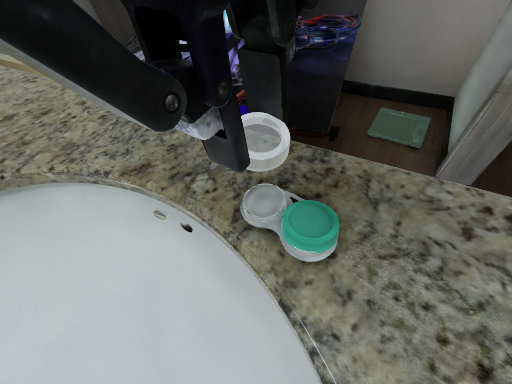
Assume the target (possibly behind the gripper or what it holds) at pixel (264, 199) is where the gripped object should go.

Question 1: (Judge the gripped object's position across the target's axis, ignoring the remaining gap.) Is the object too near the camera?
No
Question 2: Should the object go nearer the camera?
Yes
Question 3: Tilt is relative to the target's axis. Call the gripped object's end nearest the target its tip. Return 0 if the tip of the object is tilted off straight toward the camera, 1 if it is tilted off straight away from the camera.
1
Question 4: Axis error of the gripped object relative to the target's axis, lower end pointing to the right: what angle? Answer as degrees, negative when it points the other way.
-8
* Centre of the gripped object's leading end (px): (258, 145)
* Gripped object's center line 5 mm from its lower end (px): (258, 139)
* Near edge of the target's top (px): (266, 218)
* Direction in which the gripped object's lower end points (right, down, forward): [-0.06, 0.47, 0.88]
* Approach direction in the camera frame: [0.10, 0.62, 0.77]
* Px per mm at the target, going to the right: 1.6
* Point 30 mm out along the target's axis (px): (259, 165)
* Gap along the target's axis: 37 mm
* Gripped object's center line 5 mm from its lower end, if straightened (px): (257, 138)
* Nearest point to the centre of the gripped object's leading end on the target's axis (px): (258, 155)
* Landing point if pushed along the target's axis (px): (263, 190)
